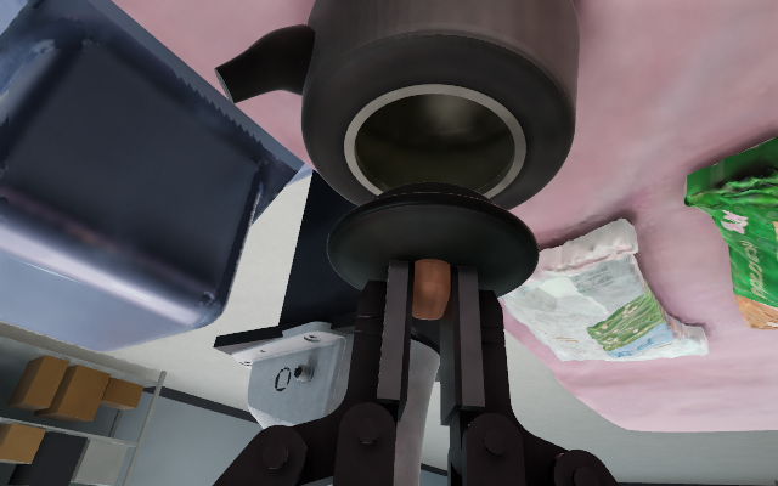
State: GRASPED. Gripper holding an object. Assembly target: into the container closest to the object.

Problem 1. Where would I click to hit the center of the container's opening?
(433, 157)
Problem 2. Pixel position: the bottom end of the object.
(431, 225)
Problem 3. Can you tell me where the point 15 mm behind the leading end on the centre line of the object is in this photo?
(430, 269)
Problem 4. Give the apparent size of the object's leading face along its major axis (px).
140
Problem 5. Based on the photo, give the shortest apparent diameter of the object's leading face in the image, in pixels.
79
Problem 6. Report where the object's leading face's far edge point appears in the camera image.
(430, 260)
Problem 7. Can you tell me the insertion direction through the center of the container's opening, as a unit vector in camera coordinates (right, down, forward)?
[0.09, -0.85, 0.53]
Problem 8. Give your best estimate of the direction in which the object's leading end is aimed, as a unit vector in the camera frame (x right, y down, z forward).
[0.08, -0.85, 0.53]
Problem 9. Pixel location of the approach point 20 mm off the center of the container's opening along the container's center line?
(430, 207)
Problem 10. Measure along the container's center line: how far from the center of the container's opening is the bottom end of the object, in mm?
25 mm
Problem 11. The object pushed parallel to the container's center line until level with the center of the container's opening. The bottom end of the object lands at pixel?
(434, 163)
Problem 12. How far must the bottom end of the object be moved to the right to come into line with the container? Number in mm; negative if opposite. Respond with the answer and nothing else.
-1
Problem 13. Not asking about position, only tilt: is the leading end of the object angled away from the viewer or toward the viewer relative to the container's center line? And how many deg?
0°
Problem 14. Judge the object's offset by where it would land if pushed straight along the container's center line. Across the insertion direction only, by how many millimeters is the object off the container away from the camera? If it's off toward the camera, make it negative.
+3 mm
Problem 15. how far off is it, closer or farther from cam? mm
farther, 3 mm
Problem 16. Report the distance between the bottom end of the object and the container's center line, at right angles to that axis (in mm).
3
